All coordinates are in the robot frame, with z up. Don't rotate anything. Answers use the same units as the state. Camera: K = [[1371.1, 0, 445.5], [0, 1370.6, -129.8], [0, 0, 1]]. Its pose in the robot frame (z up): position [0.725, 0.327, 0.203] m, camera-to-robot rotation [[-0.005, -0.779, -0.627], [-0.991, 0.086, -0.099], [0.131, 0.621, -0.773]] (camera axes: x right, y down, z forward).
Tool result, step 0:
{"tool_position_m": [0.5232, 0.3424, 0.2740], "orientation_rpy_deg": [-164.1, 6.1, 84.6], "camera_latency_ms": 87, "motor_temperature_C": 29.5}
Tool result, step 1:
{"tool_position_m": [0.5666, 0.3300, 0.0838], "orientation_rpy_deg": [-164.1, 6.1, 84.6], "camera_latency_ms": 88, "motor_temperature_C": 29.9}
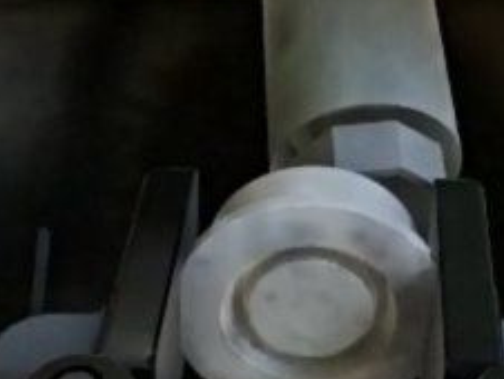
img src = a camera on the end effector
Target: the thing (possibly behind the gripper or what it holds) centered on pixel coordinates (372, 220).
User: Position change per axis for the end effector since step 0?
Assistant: [0.0434, -0.0124, -0.1902]
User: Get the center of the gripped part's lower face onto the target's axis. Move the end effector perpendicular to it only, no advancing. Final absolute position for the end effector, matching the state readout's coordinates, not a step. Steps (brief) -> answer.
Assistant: Now at [0.5666, 0.3300, 0.0838]
Move by [-0.0030, -0.0083, 0.0000]
x: 0.5666 - 0.0030 = 0.5636
y: 0.3300 - 0.0083 = 0.3217
z: 0.0838 + 0.0000 = 0.0838
Answer: [0.5636, 0.3217, 0.0838]
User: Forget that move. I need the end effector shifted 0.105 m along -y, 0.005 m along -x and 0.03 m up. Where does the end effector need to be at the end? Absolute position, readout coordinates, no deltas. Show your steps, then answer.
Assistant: Now at [0.5666, 0.3300, 0.0838]
Move by [-0.0050, -0.1050, 0.0300]
x: 0.5666 - 0.0050 = 0.5616
y: 0.3300 - 0.1050 = 0.2250
z: 0.0838 + 0.0300 = 0.1138
Answer: [0.5616, 0.2250, 0.1138]
